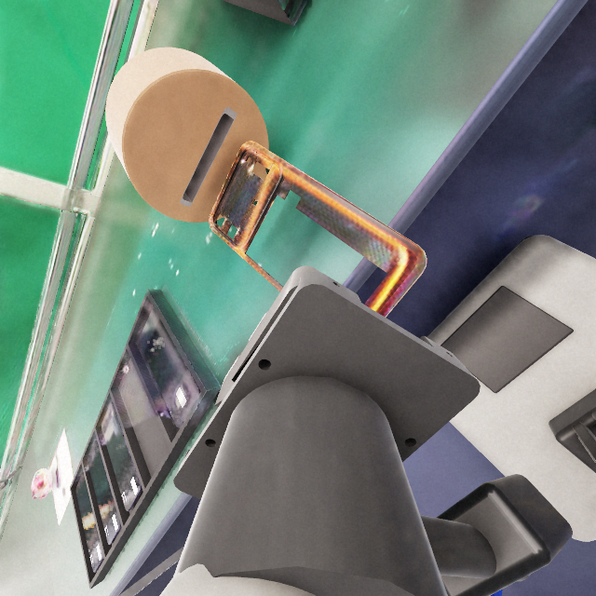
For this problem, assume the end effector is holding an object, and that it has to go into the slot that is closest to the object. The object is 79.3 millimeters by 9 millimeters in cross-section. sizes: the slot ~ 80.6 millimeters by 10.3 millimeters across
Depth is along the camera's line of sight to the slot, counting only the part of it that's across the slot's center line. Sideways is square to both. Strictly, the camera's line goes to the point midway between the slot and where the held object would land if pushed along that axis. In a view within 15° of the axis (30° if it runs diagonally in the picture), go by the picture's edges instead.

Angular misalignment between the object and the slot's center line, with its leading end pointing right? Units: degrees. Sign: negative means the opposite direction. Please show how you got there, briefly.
Leading end at (226, 184)
50 mm back along its center line: (266, 214)
If it were straight, that would be at (255, 218)
The difference has a component of 11.3 px right
At about 1.31 px/mm, that's 11.3 / 1.31 = 8.6 mm
Its tail end leans asin(8.6 / 50) = 10° that way, so its leading end points left
So: -10

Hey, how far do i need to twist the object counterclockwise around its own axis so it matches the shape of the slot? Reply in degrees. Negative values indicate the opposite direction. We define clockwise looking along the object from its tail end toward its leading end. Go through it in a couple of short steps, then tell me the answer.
Across its leading end, its midline runs from (210, 219) to (244, 145)
Matched to the slot, that would run from (211, 219) to (244, 145)
So it's rolled about 1° clockwise
So: +1

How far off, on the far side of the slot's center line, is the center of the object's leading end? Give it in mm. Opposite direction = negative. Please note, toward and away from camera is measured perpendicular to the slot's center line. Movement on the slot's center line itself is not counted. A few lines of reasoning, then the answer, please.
Leading end at (226, 184), slot at (206, 161)
Gap along the axis ≈ 28.9 mm
Pushed straight in, it lands at (213, 167)
Its miss has a component of 8.9 px to the far side
Scale that way ≈ 1.12 px/mm
Offset = 8.9 / 1.12 = 7.9 mm
So: +7.9

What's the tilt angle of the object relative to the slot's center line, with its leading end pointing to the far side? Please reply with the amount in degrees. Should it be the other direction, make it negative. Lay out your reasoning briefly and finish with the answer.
If it were straight, the object would be seen about 37° from end-on
It's seen about 44° from end-on
Its tail end leans 44 - 37 = 7° to the far side, so its leading end points to the near side
So: -7
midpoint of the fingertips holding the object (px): (309, 317)
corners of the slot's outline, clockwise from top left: (223, 111), (234, 119), (191, 202), (181, 198)
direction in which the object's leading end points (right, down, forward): [-0.70, -0.62, 0.35]
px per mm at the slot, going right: 1.2
